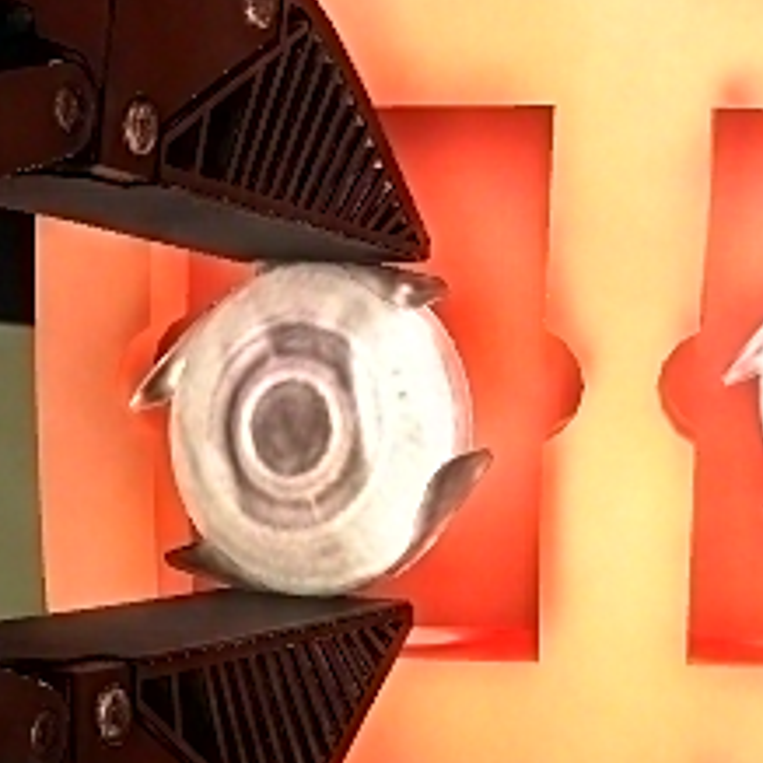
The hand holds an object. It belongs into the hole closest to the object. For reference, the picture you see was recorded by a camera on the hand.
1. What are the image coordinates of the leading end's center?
(331, 429)
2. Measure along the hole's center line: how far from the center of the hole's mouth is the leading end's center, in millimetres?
27.9 mm
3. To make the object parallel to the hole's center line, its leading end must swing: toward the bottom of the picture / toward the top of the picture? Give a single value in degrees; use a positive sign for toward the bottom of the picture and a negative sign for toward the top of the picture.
-11.9
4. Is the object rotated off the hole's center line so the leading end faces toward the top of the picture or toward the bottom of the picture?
Down
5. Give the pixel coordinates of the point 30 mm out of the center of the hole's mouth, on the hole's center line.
(282, 428)
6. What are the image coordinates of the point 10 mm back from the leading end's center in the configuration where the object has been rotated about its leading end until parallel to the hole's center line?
(310, 444)
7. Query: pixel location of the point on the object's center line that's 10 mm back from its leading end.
(291, 427)
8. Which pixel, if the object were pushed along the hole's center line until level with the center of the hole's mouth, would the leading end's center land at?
(381, 393)
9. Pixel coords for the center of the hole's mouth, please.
(341, 389)
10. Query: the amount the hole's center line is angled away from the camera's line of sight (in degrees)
17.8°
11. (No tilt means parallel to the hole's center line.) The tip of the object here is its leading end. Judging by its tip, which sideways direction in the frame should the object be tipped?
Left
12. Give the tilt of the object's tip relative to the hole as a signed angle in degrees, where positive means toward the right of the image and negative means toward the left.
+13.8°
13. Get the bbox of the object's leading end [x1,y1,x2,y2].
[198, 266, 477, 592]
